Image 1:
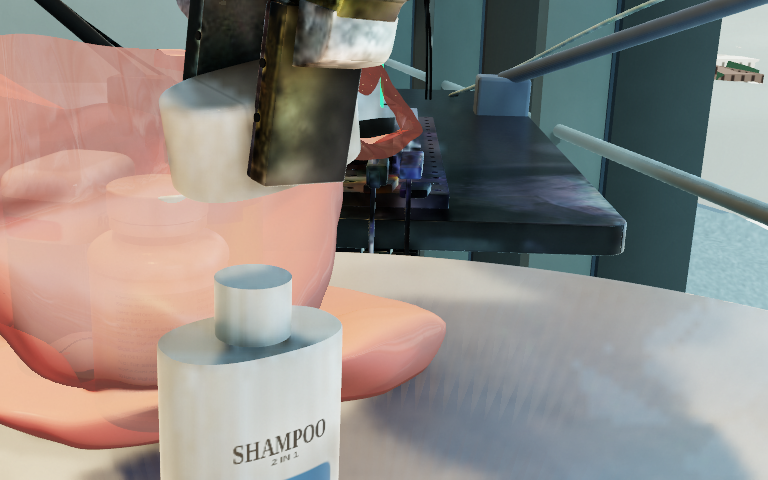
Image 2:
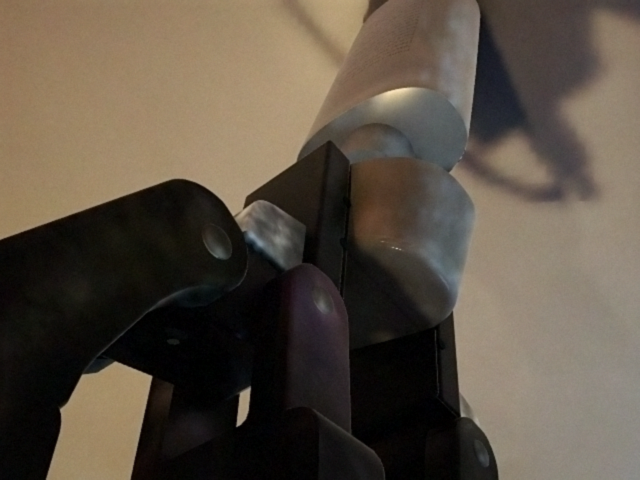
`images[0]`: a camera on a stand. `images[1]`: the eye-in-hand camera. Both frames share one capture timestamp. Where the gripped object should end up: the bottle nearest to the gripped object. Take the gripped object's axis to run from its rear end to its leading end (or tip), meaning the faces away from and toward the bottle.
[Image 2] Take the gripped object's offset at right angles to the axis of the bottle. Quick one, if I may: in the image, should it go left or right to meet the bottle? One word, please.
left

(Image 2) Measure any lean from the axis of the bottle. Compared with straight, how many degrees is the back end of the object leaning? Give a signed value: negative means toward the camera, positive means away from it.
+13°

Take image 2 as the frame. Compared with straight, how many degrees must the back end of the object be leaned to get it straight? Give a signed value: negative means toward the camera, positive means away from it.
-13°

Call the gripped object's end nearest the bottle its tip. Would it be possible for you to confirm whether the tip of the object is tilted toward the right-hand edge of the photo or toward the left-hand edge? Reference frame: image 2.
It is tilted toward the right-hand edge.

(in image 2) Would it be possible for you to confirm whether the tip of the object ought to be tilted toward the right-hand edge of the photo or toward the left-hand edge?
It ought to be tilted toward the left-hand edge.

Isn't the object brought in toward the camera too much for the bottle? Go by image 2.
Yes

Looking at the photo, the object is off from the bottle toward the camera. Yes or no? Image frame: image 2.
Yes

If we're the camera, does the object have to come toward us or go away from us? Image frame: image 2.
away from us
